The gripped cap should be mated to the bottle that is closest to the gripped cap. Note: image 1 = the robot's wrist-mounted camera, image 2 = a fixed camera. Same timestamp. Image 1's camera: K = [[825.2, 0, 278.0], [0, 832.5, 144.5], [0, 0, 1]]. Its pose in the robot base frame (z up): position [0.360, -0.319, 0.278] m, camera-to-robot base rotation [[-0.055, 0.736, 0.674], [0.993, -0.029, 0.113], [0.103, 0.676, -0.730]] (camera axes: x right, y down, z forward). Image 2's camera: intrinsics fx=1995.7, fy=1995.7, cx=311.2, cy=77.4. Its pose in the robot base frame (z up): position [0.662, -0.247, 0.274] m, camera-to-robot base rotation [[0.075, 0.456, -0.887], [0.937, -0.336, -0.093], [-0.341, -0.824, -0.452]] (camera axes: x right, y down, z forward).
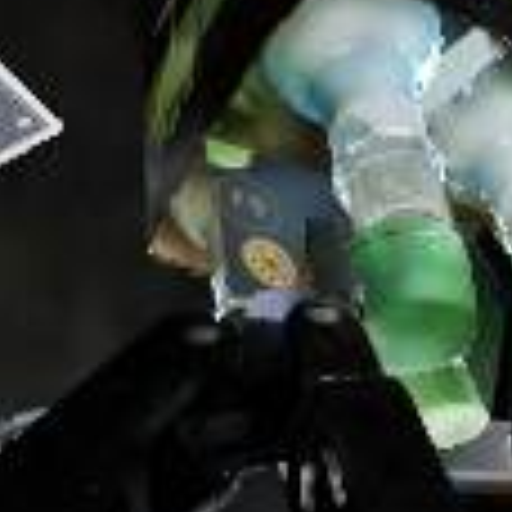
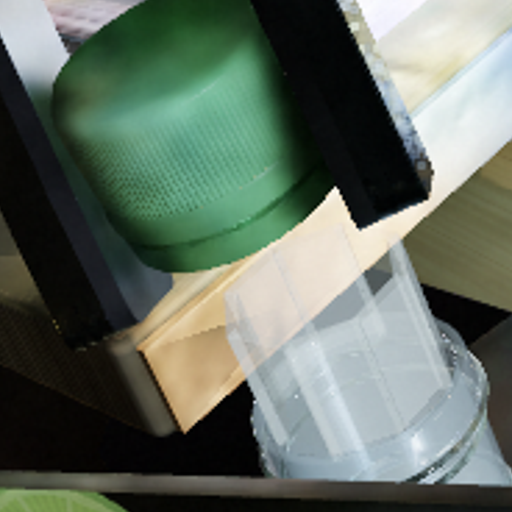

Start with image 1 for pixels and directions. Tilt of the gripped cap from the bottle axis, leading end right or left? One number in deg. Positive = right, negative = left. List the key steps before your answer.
Leading end at (401, 257)
10 mm back along its center line: (407, 299)
If it were straight, that would be at (412, 298)
The difference has a component of 5.3 px left
At about 5.27 px/mm, that's 5.3 / 5.27 = 1.0 mm
Its rear end leans asin(1.0 / 10) = 6° that way, so its leading end points right
Final answer: 6

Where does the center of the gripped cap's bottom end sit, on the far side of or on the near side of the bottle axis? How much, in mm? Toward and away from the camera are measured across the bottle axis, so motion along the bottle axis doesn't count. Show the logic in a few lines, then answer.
Image 1: leading end at (401, 257), bottle at (405, 234)
Image 2: leading end at (239, 190), bottle at (313, 283)
Let g be the gap along the axis, d the offset away from image 1's camera, and s the offset to the right in image 1
s ≈ -2.0 mm
In image 1 it looks 4.1 mm out along the axis: 0.78 g + 0.63 d = 4.1
In image 2 it looks 11.8 mm out along the axis: 0.84 g - 0.53 d + 0.1 s = 11.8
Solving: g = 10.3 mm, d = -6.3 mm
Final answer: Near side, 6.3 mm

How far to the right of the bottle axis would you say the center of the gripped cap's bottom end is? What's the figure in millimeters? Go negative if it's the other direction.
-2.0
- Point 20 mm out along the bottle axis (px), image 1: (427, 312)
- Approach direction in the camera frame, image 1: [-0.10, -0.68, 0.73]
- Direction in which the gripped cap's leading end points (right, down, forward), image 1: [0.00, -0.70, 0.72]
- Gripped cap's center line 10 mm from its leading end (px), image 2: (194, 115)
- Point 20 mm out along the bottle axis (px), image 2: (243, 124)
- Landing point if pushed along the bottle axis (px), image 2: (274, 268)
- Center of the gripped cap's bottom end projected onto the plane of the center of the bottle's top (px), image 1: (390, 218)

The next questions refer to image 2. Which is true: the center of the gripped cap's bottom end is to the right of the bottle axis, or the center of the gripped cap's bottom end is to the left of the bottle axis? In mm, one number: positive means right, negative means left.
-3.0

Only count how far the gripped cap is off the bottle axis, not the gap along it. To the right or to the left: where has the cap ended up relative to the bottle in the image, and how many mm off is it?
To the left, 3.0 mm
